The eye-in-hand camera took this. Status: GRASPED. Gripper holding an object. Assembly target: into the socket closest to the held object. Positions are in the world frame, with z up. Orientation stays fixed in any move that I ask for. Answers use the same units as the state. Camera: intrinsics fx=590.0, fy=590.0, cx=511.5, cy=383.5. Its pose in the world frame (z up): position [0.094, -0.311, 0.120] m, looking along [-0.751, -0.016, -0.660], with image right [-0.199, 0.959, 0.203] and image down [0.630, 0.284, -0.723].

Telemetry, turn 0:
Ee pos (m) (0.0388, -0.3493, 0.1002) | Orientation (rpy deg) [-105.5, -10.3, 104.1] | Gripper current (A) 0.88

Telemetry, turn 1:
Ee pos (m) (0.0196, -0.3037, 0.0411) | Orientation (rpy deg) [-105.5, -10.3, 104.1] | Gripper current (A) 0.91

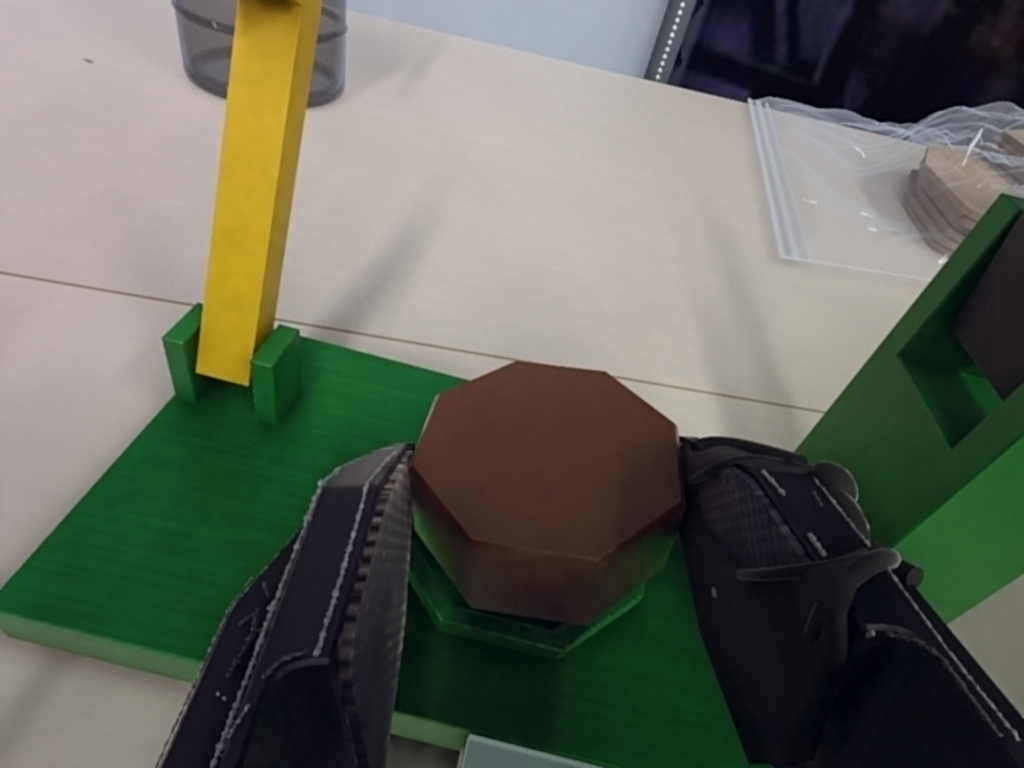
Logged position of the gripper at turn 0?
(0.0388, -0.3493, 0.1002)
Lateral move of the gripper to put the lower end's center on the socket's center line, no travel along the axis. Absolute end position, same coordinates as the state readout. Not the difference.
(0.0112, -0.3060, 0.0411)
